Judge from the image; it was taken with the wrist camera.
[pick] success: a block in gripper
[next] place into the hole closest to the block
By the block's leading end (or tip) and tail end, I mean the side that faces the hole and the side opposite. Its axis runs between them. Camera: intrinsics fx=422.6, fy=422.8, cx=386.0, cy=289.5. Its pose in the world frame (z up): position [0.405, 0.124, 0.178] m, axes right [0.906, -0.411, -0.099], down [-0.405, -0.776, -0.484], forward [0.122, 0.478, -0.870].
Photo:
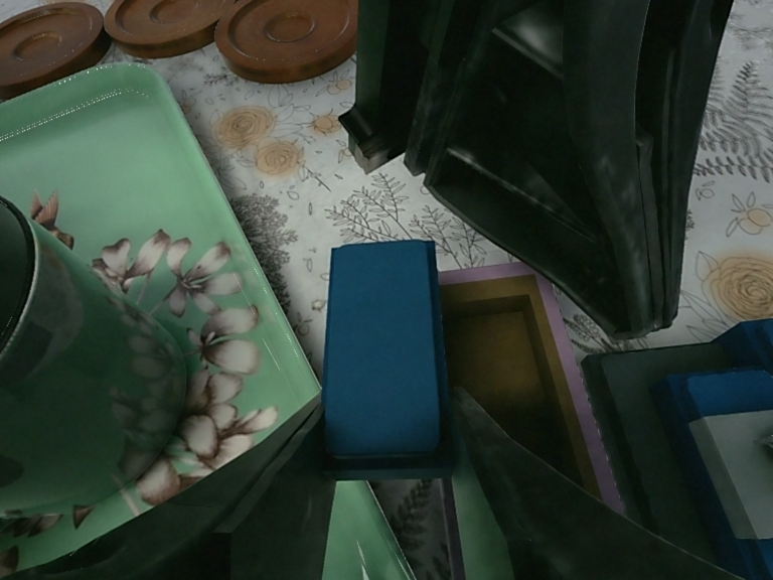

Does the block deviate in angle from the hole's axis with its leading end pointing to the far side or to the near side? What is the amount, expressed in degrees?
1° to the near side
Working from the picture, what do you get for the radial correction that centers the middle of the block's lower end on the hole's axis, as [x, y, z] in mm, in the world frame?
[31.1, -17.1, 0.0]
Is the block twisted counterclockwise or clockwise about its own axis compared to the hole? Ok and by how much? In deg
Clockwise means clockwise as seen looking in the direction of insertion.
4° clockwise
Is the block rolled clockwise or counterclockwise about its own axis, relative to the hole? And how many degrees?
4° clockwise
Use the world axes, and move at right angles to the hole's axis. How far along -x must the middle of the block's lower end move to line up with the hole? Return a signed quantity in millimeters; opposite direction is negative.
-31
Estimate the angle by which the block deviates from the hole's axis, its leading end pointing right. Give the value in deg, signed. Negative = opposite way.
1
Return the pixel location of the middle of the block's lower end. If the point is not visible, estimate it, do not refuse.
(390, 365)
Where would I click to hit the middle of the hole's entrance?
(502, 387)
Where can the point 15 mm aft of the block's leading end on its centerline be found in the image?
(384, 346)
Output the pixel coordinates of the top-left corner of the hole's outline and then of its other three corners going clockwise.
(437, 304), (528, 293), (585, 492), (468, 503)
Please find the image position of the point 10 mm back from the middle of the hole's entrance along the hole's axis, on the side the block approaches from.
(506, 377)
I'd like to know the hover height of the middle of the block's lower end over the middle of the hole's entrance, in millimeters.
17
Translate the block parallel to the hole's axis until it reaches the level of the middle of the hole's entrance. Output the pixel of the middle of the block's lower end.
(394, 382)
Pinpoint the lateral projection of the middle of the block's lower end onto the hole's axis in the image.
(510, 370)
